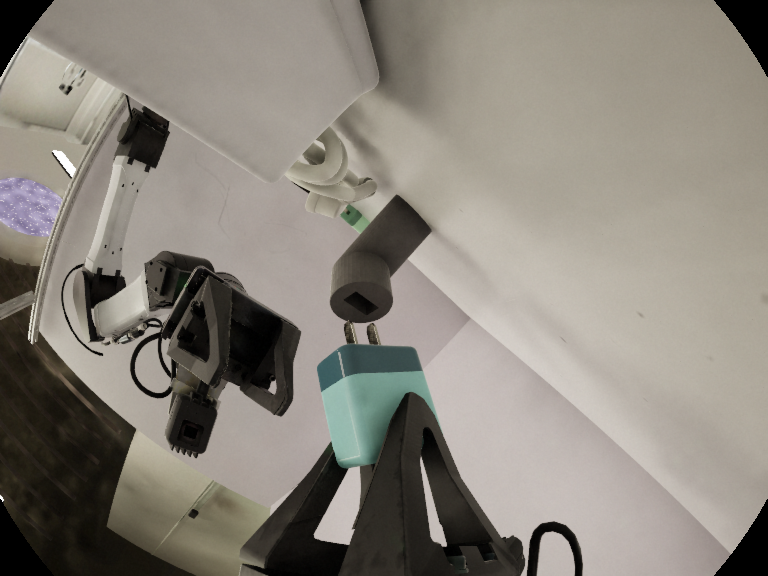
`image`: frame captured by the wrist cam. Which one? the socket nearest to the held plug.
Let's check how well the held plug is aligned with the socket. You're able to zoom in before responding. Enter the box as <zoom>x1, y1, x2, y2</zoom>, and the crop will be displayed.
<zoom>260, 240, 440, 420</zoom>
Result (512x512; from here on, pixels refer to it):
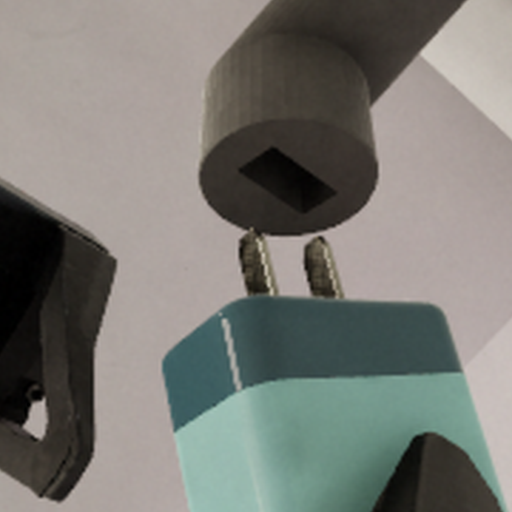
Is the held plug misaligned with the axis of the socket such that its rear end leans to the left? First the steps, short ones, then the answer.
Leading end at (282, 237)
30 mm back along its center line: (326, 414)
If it were straight, that would be at (288, 404)
The difference has a component of 38.1 px to the right
At about 6.95 px/mm, that's 38.1 / 6.95 = 5.5 mm
Its rear end leans asin(5.5 / 30) = 11° that way, so its leading end points to the left
So: No
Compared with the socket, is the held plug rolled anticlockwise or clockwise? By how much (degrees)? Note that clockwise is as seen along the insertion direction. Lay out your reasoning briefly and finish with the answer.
Across its leading end, its midline runs from (245, 233) to (316, 240)
Matched to the socket, that would run from (252, 228) to (309, 245)
So it's rolled about 14° anticlockwise
So: Anticlockwise, 14 degrees
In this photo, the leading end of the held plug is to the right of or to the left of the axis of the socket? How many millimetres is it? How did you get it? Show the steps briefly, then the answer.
Leading end at (282, 237), socket at (288, 181)
Gap along the axis ≈ 9.7 mm
Pushed straight in, it lands at (280, 191)
Its miss has a component of 8.4 px to the left
Scale that way ≈ 5.98 px/mm
Offset = 8.4 / 5.98 = 1.4 mm
So: Left, 1.4 mm
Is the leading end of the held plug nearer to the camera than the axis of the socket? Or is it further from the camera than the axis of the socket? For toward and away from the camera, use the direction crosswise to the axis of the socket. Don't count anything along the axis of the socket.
Further
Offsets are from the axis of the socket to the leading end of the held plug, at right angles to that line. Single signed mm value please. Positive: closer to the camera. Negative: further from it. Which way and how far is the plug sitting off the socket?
-2.5
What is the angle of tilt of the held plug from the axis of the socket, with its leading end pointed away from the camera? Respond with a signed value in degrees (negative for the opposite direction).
-12
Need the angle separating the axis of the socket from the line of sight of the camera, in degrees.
49 degrees
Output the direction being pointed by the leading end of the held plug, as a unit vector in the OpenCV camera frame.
[-0.25, -0.83, 0.50]
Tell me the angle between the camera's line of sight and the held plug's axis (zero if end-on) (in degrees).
65 degrees
